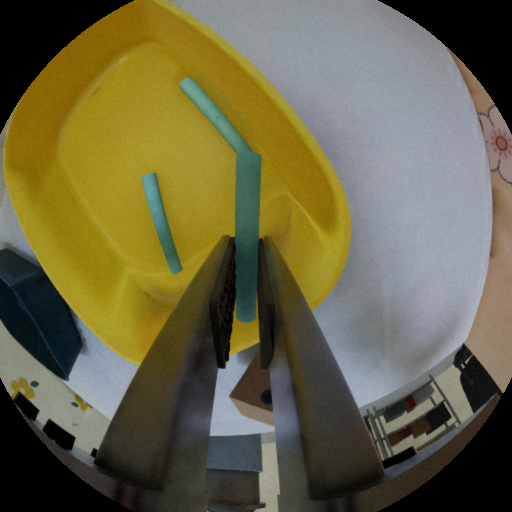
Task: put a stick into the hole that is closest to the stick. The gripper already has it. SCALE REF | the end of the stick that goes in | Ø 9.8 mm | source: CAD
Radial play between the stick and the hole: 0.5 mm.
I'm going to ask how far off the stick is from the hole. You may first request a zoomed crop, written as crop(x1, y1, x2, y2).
crop(140, 220, 370, 450)
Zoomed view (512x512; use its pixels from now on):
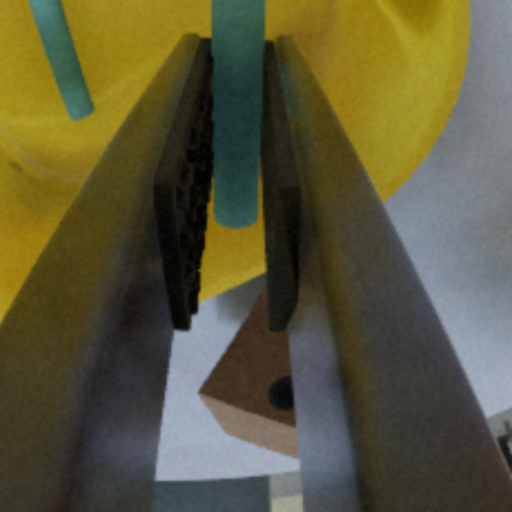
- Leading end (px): (235, 218)
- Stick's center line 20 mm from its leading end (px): (236, 128)

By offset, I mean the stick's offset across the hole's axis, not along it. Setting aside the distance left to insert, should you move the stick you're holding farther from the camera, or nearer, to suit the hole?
Nearer
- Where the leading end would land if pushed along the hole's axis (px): (287, 380)
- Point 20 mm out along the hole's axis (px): (278, 363)

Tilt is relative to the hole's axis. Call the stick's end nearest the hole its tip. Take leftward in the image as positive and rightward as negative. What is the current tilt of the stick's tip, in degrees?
15°
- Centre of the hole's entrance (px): (288, 393)

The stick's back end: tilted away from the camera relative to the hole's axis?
Yes

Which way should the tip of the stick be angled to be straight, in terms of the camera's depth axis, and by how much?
Away from the camera, 9°

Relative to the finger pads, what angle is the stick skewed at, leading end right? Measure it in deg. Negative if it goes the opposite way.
0
